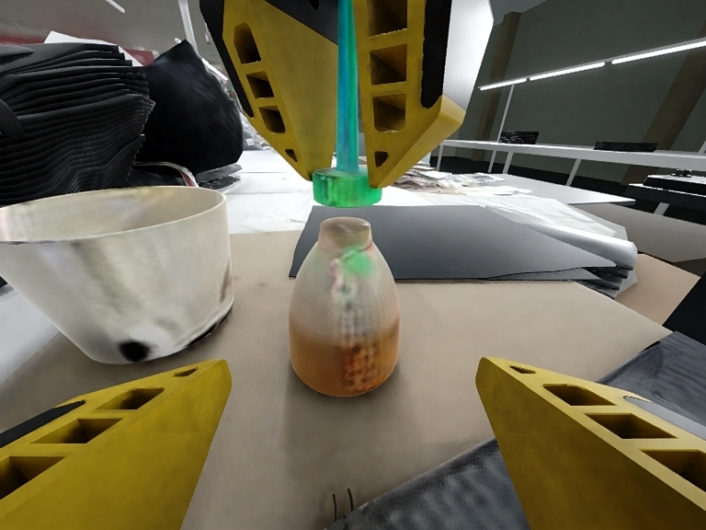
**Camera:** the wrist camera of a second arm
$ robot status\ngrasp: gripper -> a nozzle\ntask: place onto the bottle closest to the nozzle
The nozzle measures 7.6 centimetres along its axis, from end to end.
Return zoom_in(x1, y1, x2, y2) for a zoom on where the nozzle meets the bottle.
zoom_in(210, 0, 510, 300)
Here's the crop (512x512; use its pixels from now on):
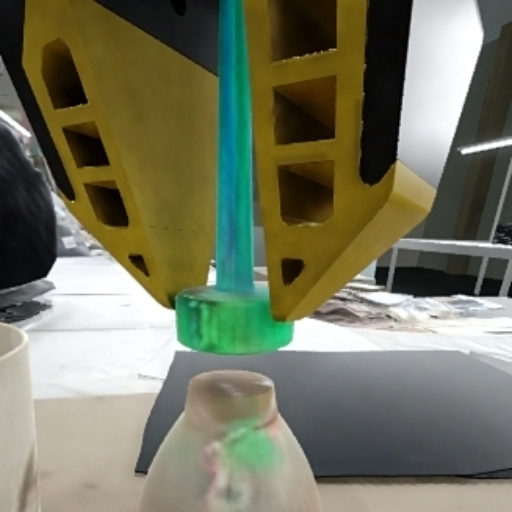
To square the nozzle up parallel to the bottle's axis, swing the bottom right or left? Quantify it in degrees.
left, 1 deg
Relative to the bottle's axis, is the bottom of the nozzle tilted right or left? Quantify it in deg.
right, 1 deg
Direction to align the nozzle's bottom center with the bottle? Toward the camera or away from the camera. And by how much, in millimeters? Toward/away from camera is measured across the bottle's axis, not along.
toward, 1.3 mm
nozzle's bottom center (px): (235, 339)
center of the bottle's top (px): (231, 382)
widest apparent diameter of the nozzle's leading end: 116 px
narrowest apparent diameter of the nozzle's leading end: 30 px
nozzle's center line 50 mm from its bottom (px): (233, 107)
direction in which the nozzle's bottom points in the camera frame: [0.00, 0.87, 0.49]
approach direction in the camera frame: [-0.02, 0.88, 0.48]
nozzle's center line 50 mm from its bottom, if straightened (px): (238, 108)
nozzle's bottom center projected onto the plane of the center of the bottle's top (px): (234, 381)
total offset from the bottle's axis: 1.6 mm
